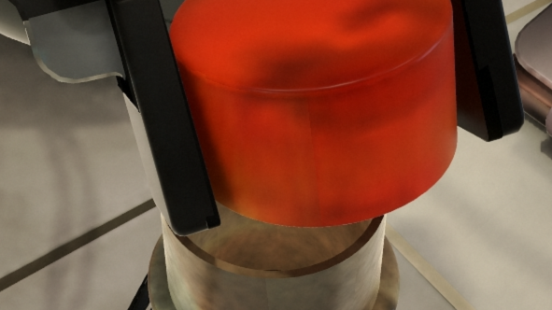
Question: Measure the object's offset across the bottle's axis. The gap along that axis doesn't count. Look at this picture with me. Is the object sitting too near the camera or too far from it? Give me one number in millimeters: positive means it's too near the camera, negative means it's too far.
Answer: -3.0 mm

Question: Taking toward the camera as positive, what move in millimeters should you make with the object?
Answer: 3.0 mm

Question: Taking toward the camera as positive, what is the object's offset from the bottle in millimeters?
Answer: -3.0 mm

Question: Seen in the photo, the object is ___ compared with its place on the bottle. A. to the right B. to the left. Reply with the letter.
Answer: A

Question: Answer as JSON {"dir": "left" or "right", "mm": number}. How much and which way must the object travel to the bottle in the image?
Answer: {"dir": "left", "mm": 8.0}

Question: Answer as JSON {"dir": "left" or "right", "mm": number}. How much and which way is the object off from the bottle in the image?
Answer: {"dir": "right", "mm": 8.0}

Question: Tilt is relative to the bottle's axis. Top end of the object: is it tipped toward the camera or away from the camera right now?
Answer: away

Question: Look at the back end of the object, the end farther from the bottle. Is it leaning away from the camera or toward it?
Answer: Away

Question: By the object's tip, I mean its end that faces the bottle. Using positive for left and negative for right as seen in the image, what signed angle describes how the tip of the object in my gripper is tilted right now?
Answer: -6.7°
